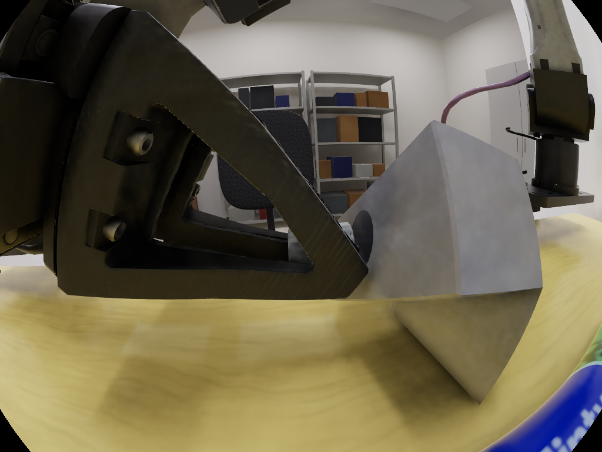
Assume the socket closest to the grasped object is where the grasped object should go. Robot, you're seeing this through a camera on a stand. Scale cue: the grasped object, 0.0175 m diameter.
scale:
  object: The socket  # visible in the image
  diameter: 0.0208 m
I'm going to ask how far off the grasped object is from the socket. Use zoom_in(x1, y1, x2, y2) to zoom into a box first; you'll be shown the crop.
zoom_in(260, 170, 390, 300)
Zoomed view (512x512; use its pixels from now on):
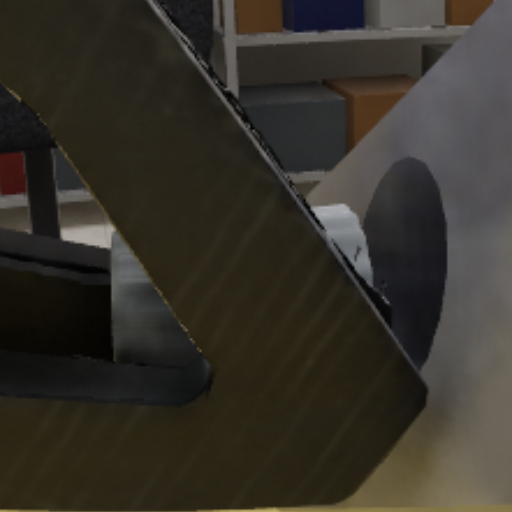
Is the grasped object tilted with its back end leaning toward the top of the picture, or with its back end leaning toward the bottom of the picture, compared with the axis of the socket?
down
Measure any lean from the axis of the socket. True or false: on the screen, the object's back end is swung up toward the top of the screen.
False
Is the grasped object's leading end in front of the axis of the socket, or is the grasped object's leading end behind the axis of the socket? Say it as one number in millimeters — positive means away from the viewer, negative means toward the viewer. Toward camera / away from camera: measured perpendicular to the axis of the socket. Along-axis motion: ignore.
-2.4
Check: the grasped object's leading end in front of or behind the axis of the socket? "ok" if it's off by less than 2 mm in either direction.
in front
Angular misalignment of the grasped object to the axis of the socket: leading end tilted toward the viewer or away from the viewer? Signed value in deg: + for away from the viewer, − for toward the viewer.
-7
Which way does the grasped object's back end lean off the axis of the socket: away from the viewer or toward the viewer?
away
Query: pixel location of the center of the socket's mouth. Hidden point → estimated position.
(394, 278)
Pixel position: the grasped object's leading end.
(352, 312)
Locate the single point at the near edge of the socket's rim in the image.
(446, 280)
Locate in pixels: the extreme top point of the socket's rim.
(405, 156)
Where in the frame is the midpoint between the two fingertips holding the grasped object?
(329, 365)
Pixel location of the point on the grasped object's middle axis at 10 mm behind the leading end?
(230, 318)
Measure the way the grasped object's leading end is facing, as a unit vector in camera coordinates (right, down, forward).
[1.00, -0.04, 0.03]
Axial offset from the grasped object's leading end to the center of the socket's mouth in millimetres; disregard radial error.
4.3 mm
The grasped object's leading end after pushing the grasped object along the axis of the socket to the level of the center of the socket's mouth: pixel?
(401, 316)
